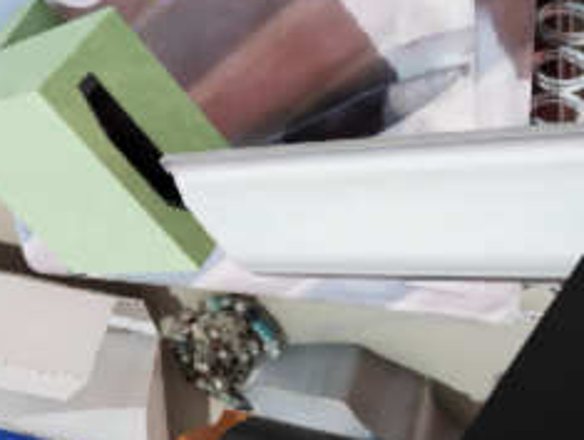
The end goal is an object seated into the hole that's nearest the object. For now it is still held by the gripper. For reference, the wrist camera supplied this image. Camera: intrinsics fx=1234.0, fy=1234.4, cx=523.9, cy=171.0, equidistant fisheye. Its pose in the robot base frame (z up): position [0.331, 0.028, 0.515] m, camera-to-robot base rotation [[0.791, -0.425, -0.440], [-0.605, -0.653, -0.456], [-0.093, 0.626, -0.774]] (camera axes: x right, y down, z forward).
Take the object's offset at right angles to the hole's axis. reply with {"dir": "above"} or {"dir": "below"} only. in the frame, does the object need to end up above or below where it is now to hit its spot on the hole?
{"dir": "above"}

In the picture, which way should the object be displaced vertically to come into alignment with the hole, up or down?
Up

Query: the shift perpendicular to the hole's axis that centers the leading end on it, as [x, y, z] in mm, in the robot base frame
[6.2, 6.6, -12.7]

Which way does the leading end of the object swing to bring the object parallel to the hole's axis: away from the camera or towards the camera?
away

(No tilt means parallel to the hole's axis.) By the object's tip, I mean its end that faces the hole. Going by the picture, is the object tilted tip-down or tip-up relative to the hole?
tip-up

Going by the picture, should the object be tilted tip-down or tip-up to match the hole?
tip-down

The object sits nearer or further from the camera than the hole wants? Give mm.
Nearer, 5.9 mm.

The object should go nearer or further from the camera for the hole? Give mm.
Further, 5.9 mm.

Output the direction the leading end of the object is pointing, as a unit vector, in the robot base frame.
[-0.91, 0.19, -0.36]

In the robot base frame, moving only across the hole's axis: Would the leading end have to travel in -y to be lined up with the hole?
no

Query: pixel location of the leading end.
(208, 221)

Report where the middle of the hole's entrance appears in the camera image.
(142, 154)

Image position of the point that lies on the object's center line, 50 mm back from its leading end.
(414, 218)

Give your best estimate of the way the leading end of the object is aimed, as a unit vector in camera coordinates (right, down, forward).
[-0.80, 0.04, 0.59]

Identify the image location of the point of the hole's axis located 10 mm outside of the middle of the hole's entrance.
(167, 149)

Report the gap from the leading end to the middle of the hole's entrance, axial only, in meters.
0.0305 m

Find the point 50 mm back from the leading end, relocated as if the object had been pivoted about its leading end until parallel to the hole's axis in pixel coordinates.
(391, 206)

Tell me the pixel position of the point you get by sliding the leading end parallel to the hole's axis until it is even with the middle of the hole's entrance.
(126, 228)

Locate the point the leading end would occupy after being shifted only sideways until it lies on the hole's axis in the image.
(225, 139)
